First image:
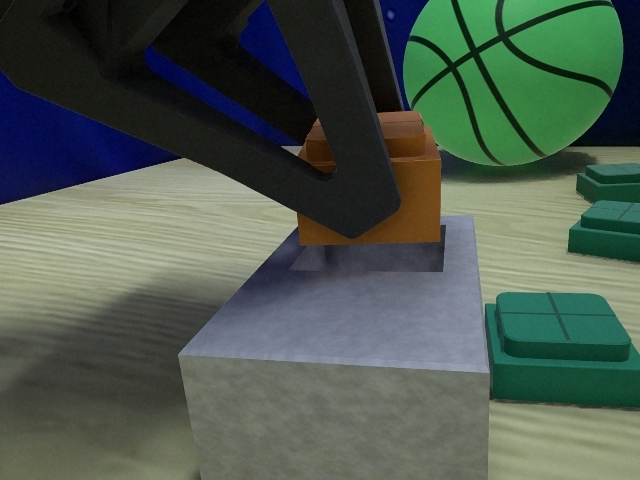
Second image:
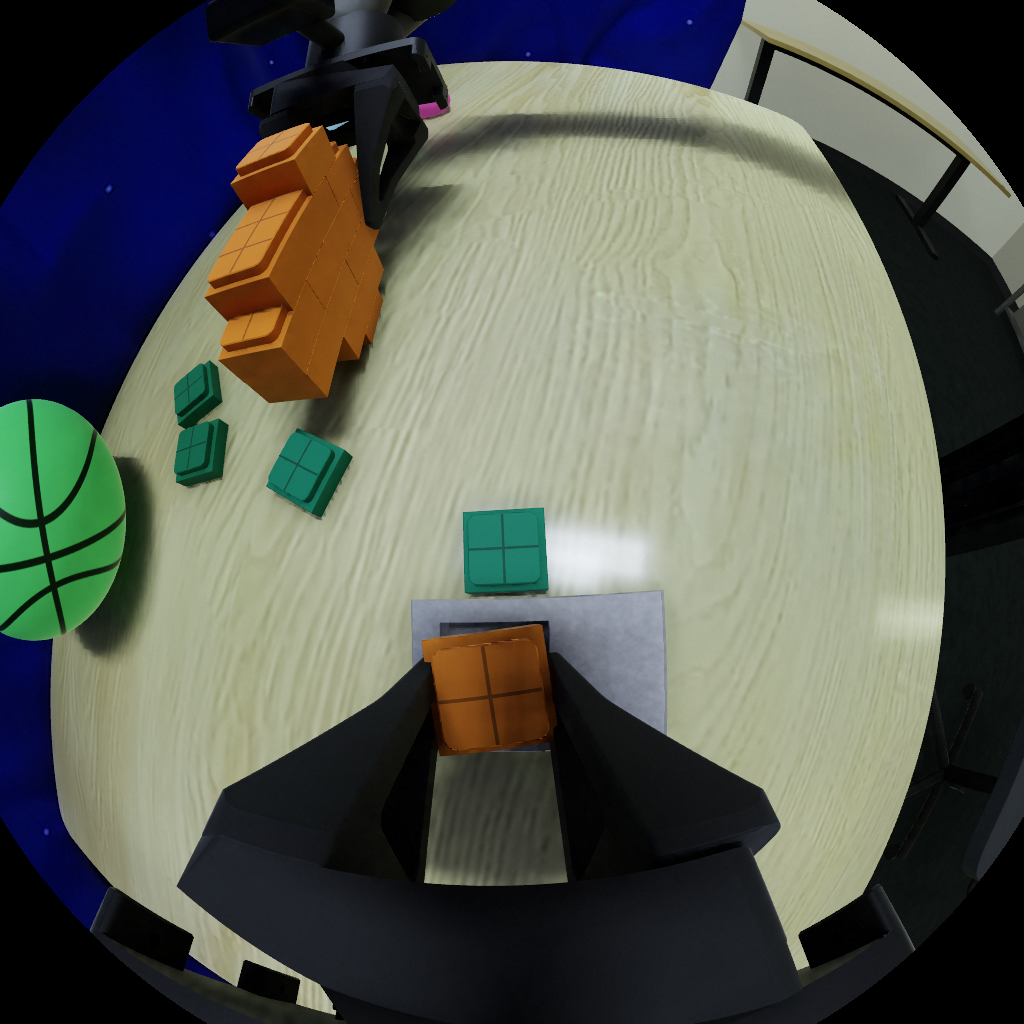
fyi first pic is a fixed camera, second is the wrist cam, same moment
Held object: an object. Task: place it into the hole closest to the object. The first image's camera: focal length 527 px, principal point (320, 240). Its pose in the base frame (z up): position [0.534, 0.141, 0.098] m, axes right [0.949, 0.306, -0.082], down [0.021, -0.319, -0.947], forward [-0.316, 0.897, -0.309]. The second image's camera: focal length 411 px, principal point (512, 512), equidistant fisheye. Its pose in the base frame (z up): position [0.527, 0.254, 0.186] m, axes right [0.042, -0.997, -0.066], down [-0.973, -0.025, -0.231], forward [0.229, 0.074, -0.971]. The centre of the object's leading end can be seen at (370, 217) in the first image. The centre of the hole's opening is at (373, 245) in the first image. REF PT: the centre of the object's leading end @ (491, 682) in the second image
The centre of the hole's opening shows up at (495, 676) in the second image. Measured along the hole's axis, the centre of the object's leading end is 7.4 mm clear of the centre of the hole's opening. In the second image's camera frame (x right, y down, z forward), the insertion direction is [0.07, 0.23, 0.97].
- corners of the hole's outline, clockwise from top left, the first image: (322, 225), (446, 224), (443, 272), (287, 270)
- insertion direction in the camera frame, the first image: [0.08, 0.95, 0.31]
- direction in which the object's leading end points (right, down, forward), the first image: [0.08, 0.91, 0.41]
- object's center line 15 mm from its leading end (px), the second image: (490, 690)
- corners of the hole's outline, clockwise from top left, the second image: (439, 622), (549, 620), (552, 728), (443, 727)
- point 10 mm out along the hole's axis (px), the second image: (491, 682)
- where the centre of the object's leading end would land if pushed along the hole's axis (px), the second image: (493, 678)
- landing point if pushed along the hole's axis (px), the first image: (372, 245)
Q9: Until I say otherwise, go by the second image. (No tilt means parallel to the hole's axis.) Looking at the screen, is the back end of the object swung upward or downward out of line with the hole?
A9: upward
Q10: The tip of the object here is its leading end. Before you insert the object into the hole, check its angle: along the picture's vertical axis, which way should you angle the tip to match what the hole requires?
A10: Up
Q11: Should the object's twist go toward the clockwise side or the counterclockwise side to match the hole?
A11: clockwise
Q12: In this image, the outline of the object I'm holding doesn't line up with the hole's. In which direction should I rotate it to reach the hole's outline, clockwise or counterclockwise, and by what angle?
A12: Clockwise, 7°.
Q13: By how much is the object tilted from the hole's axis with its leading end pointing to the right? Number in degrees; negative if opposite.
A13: -6
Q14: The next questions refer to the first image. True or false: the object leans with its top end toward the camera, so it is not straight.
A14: True
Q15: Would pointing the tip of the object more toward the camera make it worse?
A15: No
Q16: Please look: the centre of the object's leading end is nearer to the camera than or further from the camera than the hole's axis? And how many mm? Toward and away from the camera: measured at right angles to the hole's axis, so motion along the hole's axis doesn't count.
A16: 0 mm
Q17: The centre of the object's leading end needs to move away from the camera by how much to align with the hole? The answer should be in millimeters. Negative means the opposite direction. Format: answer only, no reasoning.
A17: 0
